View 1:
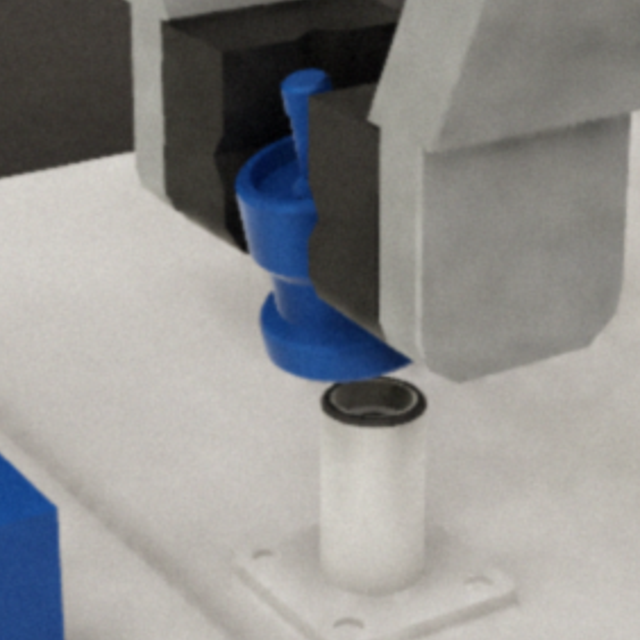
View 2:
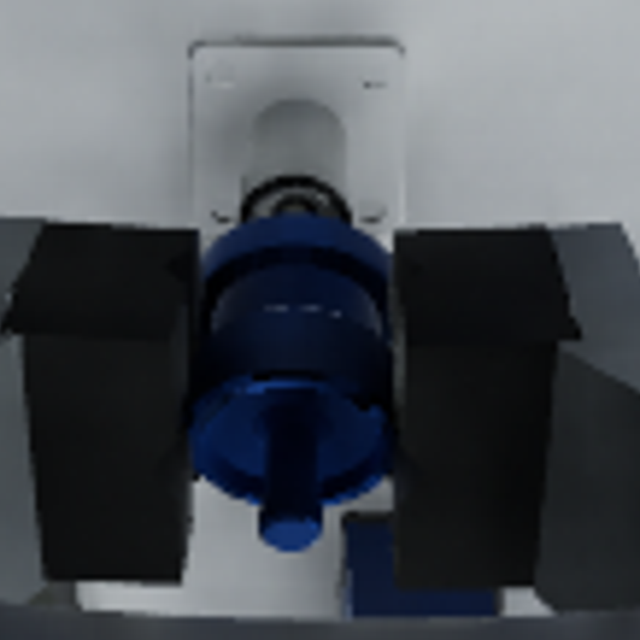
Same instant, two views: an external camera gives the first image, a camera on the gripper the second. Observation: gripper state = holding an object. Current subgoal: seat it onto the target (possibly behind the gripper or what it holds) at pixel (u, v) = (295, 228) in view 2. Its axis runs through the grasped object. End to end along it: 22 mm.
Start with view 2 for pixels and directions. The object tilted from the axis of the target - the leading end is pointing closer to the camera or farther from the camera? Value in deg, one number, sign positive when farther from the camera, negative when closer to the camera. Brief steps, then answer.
Leading end at x=297, y=287
20 mm back along its center line: x=289, y=506
If it were straight, that would be at x=292, y=455
The difference has a component of 56.4 px farther from the camera
At about 13.11 px/mm, that's 56.4 / 13.11 = 4.3 mm
Its tail end leans asin(4.3 / 20) = 12° that way, so its leading end points closer to the camera
Final answer: -12

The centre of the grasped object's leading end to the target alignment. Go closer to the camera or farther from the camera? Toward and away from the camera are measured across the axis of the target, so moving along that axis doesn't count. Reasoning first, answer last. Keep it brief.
View 2: leading end at x=297, y=287, target at x=295, y=228
View 1: leading end at x=358, y=334, target at x=373, y=397
Let g be the gap along the axis, d the offset away from view 2's camera, and s the offset to the right in view 2
s ≈ 0.3 mm
In view 2 it looks 4.2 mm out along the axis: 0.46 g + 0.89 d = 4.2
In view 1 it looks 4.8 mm out along the axis: 0.9 g - 0.23 d - 0.37 s = 4.8
Solving: g = 5.9 mm, d = 1.7 mm
Final answer: Closer
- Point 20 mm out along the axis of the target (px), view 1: x=376, y=159
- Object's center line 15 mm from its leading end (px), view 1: x=322, y=165
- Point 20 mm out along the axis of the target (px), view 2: x=290, y=377
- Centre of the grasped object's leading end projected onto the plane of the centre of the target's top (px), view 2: x=298, y=248
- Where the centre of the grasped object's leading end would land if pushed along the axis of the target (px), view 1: x=357, y=403
